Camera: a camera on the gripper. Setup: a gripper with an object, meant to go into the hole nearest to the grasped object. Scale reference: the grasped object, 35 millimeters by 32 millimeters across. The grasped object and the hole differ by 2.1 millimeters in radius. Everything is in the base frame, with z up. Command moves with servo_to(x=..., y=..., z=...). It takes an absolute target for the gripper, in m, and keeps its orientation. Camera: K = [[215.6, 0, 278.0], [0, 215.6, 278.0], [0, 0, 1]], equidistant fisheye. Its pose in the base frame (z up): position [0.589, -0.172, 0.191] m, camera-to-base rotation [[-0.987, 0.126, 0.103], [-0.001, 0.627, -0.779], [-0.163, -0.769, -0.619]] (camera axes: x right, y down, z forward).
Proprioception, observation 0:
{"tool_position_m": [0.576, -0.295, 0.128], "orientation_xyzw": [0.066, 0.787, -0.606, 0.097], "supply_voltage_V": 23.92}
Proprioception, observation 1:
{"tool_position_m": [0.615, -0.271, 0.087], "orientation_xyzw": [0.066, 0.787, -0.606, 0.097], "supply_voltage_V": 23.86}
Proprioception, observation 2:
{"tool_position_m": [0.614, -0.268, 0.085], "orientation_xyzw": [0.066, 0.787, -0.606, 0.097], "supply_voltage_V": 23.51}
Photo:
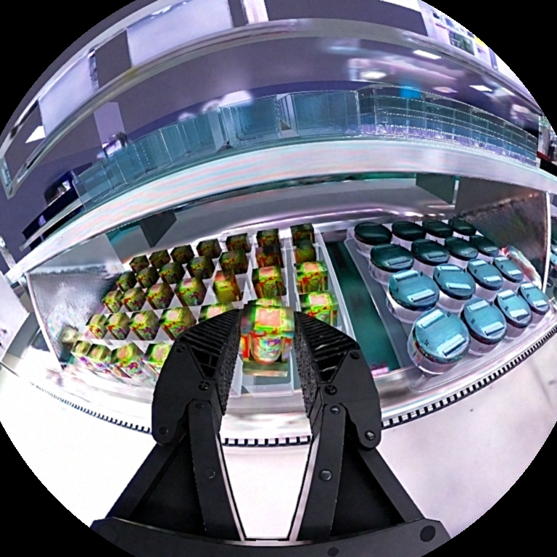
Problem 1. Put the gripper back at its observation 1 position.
servo_to(x=0.615, y=-0.271, z=0.087)
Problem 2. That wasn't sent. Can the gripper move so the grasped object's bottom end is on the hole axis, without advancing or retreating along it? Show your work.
Now at [0.614, -0.268, 0.085]
Move by [0.000, 0.001, 0.000]
x: 0.614 + 0.000 = 0.614
y: -0.268 + 0.001 = -0.267
z: 0.085 + 0.000 = 0.085
Final answer: servo_to(x=0.614, y=-0.267, z=0.085)
